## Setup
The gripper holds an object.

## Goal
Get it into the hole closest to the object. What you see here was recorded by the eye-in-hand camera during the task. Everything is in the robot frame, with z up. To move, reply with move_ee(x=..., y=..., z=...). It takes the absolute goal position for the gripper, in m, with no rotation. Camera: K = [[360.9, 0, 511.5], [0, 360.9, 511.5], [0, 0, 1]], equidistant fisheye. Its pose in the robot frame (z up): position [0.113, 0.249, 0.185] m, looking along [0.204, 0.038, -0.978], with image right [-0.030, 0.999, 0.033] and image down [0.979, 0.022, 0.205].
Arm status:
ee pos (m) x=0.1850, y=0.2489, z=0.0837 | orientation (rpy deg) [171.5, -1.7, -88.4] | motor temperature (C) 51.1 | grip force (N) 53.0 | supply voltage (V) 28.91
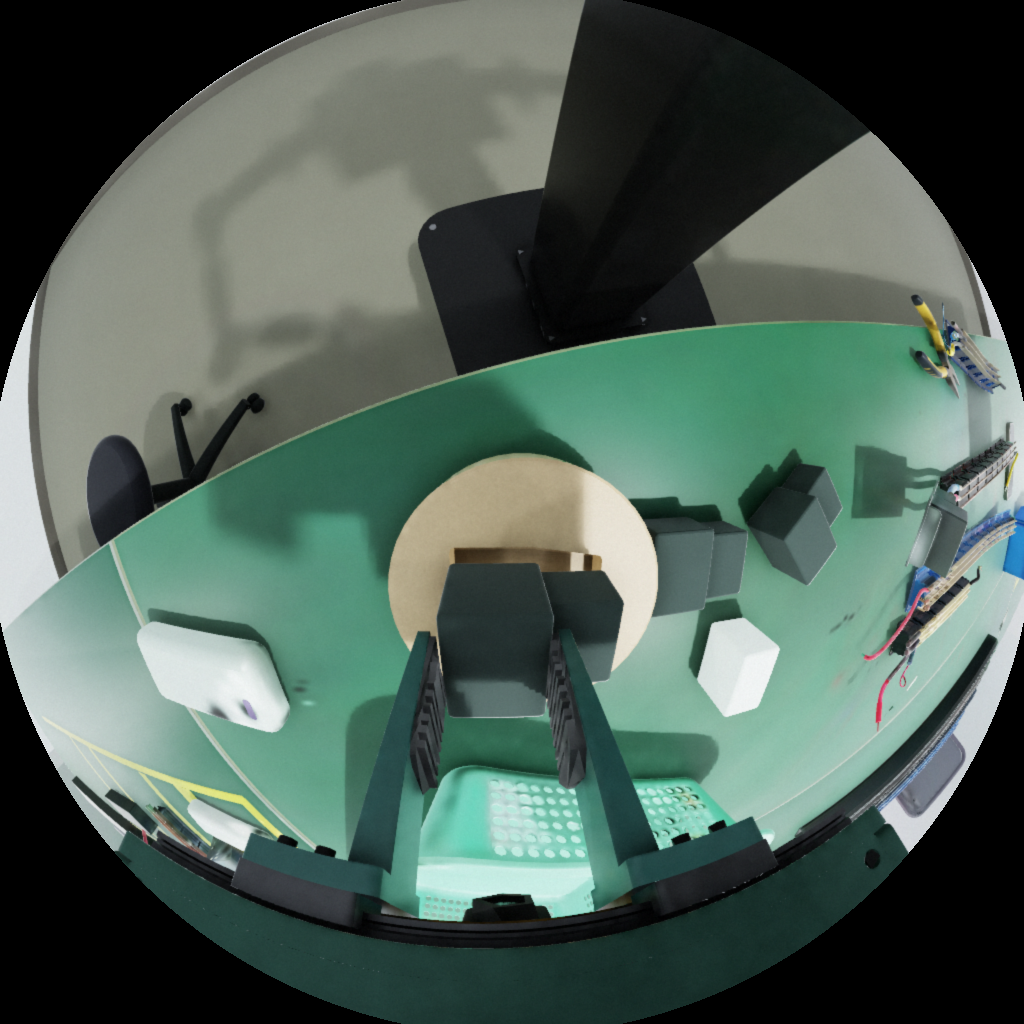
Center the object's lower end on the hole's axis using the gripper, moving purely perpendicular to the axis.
move_ee(x=0.1851, y=0.2493, z=0.0837)
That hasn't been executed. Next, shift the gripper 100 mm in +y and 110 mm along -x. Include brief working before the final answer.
Now at x=0.1850, y=0.2489, z=0.0837
Move by x=-0.1100, y=0.1000, z=0.0000
x: 0.1850 - 0.1100 = 0.0750
y: 0.2489 + 0.1000 = 0.3489
z: 0.0837 + 0.0000 = 0.0837
So: move_ee(x=0.0750, y=0.3489, z=0.0837)
